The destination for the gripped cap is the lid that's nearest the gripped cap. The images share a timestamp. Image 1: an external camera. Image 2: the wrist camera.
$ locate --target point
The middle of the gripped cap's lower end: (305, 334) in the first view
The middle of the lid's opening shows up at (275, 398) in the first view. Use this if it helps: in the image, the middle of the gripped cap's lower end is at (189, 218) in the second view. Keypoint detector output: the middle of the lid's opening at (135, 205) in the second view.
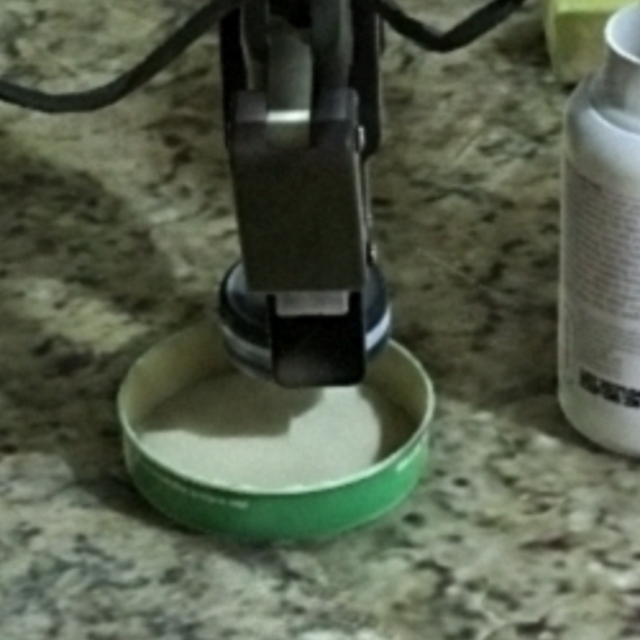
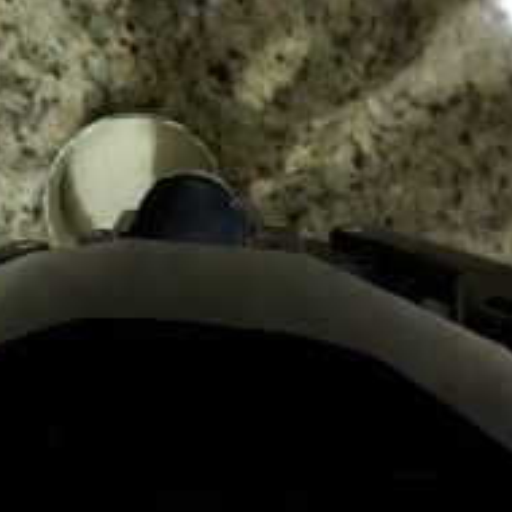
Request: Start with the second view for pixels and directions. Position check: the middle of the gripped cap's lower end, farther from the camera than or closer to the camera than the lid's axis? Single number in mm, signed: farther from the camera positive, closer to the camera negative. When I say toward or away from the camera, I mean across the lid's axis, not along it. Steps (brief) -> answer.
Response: The second view: leading end at (189, 218), lid at (135, 205)
The first view: leading end at (305, 334), lid at (275, 398)
Let g be the gap along the axis, d the offset away from the second view's camera, and s the offset to the right in the second view
s ≈ 22.0 mm
In the second view it looks -1.0 mm out along the axis: 0.26 g + 0.93 d - 0.24 s = -1.0
In the first view it looks 14.9 mm out along the axis: 0.82 g - 0.1 d + 0.56 s = 14.9
Solving: g = 3.6 mm, d = 3.6 mm
Answer: 3.6
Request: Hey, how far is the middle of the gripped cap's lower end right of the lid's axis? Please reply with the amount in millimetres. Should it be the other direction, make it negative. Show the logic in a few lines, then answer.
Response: Leading end at (189, 218), lid at (135, 205)
Gap along the axis ≈ 3.7 mm
Pushed straight in, it lands at (189, 216)
Its miss has a component of 54.2 px right
Scale that way ≈ 2.46 px/mm
Offset = 54.2 / 2.46 = 22.0 mm
Answer: 22.0
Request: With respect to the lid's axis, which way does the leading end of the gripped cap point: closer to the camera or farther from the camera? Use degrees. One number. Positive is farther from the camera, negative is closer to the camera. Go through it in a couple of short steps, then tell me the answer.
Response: Leading end at (189, 218)
10 mm back along its center line: (188, 225)
If it were straight, that would be at (190, 226)
The difference has a component of 0.4 px closer to the camera
At about 2.57 px/mm, that's 0.4 / 2.57 = 0.2 mm
Its tail end leans asin(0.2 / 10) = 1° that way, so its leading end points farther from the camera
Answer: 1
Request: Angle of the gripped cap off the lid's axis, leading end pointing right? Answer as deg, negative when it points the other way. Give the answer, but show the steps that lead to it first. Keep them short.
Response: Leading end at (189, 218)
10 mm back along its center line: (188, 225)
If it were straight, that would be at (190, 226)
The difference has a component of 1.9 px left
At about 2.66 px/mm, that's 1.9 / 2.66 = 0.7 mm
Its tail end leans asin(0.7 / 10) = 4° that way, so its leading end points right
Answer: 4
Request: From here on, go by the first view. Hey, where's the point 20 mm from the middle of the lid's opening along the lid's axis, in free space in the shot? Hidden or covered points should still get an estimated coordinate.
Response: (274, 327)
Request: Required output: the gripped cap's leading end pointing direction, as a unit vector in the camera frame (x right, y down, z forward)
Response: [-0.01, 0.78, 0.63]
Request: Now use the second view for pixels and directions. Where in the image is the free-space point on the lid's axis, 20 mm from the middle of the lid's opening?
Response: (130, 219)
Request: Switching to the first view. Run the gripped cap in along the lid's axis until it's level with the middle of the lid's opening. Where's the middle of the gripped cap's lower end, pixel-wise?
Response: (305, 347)
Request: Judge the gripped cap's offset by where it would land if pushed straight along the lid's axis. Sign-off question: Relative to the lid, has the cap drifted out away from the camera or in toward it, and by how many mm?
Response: Out away from the camera, 21.1 mm
